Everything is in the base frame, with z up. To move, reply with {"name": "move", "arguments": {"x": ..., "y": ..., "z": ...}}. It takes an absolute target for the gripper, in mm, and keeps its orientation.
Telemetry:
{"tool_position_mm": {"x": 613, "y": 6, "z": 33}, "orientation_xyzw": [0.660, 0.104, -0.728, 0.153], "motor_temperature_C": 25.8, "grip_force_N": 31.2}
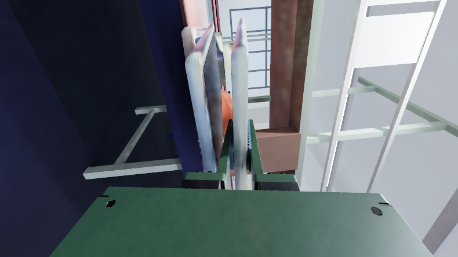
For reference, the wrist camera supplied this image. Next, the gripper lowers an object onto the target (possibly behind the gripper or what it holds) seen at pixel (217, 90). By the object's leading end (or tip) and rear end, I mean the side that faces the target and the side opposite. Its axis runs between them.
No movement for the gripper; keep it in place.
{"name": "move", "arguments": {"x": 613, "y": 6, "z": 33}}

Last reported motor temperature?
25.8 C
